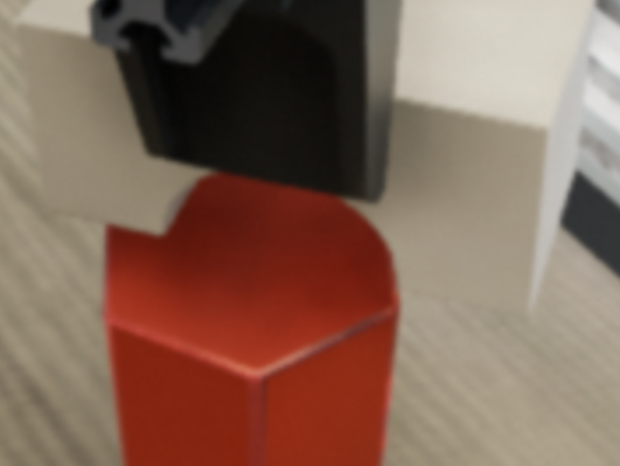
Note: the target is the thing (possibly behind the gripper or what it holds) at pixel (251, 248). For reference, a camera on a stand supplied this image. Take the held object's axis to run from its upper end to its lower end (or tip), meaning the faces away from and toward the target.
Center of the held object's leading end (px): (316, 192)
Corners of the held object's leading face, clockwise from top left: (135, 83), (574, 173), (528, 320), (44, 212)
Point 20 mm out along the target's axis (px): (250, 138)
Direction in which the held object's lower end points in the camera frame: [-0.04, 0.70, 0.71]
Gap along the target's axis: 10.2 mm
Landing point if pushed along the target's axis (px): (314, 246)

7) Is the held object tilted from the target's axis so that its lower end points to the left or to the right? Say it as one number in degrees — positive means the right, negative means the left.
1

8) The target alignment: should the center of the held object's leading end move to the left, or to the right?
Left

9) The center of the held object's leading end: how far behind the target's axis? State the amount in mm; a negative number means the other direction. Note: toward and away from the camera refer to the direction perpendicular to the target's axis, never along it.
0.7

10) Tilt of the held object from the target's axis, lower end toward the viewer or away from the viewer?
Toward
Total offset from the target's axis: 8.6 mm
